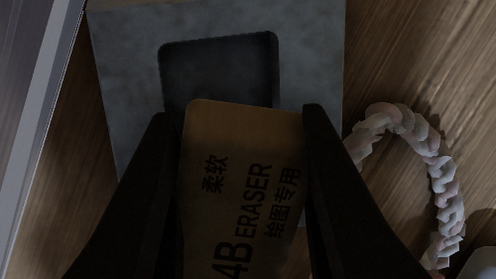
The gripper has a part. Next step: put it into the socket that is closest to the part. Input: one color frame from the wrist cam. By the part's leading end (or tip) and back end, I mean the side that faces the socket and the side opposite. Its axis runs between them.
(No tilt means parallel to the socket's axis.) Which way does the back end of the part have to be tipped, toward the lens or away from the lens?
Toward the lens
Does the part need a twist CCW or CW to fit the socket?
It needs a 12° twist CCW.
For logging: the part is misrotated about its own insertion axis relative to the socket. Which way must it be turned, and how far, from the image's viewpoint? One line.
counterclockwise 12 degrees
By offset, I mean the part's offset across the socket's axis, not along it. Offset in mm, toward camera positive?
-7.6 mm
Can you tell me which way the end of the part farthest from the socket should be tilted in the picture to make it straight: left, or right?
Right
